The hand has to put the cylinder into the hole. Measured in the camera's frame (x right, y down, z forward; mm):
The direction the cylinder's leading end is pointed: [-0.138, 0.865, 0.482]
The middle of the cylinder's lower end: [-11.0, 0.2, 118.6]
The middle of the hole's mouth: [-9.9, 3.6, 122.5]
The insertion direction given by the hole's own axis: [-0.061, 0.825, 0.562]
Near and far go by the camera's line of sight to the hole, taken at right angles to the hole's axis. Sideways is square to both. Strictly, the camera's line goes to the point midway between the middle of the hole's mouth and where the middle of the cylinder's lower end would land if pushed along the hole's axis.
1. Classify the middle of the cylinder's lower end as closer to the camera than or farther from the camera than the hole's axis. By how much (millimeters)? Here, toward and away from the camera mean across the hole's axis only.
closer, 1.2 mm
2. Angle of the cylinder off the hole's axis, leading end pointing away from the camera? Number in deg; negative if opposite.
-5
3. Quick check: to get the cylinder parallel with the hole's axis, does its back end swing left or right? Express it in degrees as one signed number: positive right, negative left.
-5
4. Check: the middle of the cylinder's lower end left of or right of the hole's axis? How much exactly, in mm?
left, 1.4 mm
